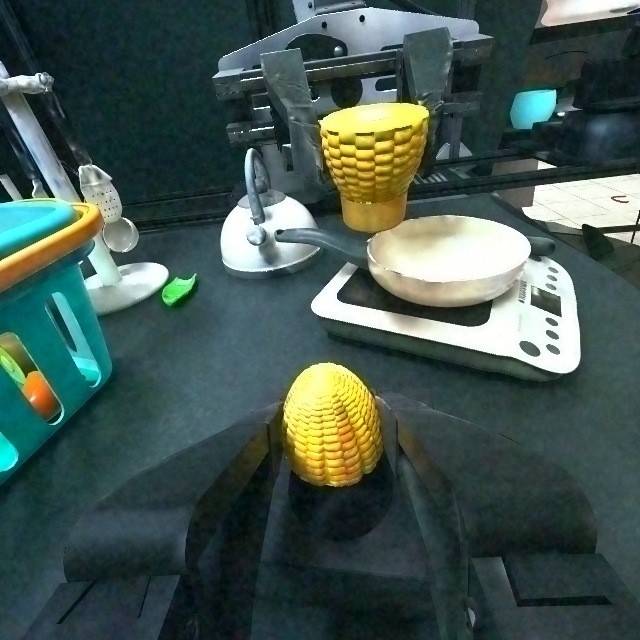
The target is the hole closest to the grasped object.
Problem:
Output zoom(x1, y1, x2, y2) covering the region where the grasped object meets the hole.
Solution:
zoom(160, 310, 470, 620)
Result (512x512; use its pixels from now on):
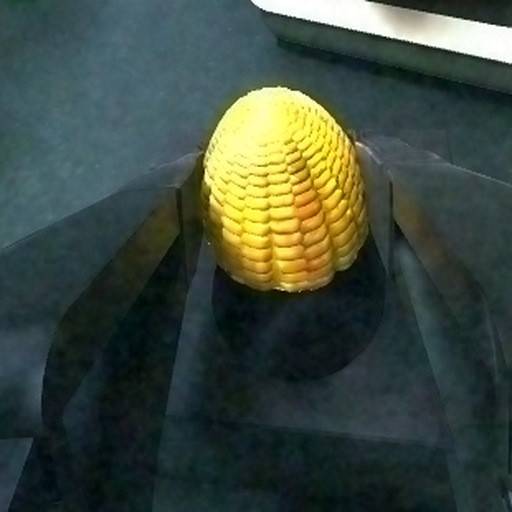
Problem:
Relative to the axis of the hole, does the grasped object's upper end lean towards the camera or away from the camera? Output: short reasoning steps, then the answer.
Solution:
If it were straight, the grasped object would be seen about 34° from end-on
It's seen about 33° from end-on
Its upper end leans 34 - 33 = 1° towards the camera, so its leading end points away from the camera
=> towards
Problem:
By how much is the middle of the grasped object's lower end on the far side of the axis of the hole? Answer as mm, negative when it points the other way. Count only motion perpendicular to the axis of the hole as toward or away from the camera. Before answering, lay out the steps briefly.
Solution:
Leading end at (286, 213), hole at (297, 283)
Gap along the axis ≈ 15.8 mm
Pushed straight in, it lands at (291, 249)
Its miss has a component of 34.1 px away from the camera
Scale that way ≈ 3.82 px/mm
Offset = 34.1 / 3.82 = 8.9 mm
=> +8.9
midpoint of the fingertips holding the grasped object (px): (277, 148)
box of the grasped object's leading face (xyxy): [205, 148, 368, 294]
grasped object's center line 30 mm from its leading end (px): (272, 131)
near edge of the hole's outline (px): (312, 380)
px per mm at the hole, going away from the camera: 4.0
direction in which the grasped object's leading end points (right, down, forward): [0.12, 0.79, 0.61]
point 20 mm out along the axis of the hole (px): (289, 237)
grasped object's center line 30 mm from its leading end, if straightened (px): (272, 128)
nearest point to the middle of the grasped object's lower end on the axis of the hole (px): (291, 247)
